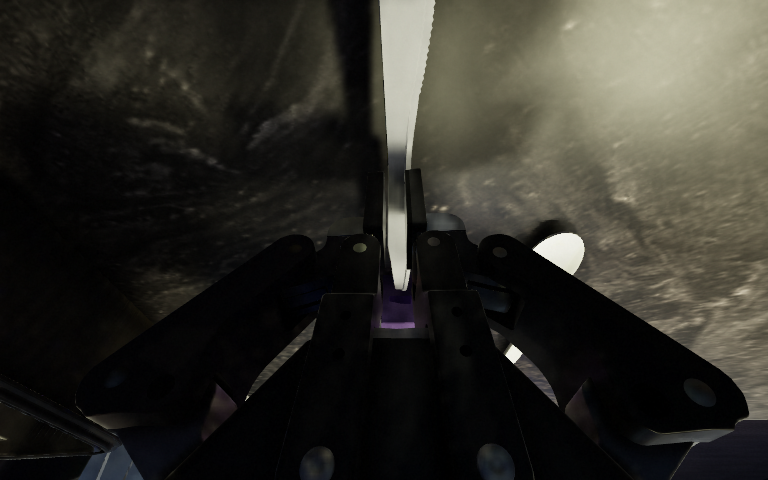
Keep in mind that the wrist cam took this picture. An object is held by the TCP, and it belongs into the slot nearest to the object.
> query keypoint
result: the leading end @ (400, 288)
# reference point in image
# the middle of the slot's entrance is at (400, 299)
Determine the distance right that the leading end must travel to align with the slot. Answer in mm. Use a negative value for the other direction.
-0.6
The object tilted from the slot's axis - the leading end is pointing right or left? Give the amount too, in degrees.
1 degree left
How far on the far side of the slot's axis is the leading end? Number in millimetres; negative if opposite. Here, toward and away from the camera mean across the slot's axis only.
+0.3
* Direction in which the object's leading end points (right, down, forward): [0.03, 0.73, 0.68]
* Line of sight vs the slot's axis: 39 degrees
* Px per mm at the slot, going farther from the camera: 1.3
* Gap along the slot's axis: 9.5 mm
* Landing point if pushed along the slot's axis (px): (401, 299)
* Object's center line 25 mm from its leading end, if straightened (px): (400, 256)
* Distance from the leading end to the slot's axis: 0.7 mm
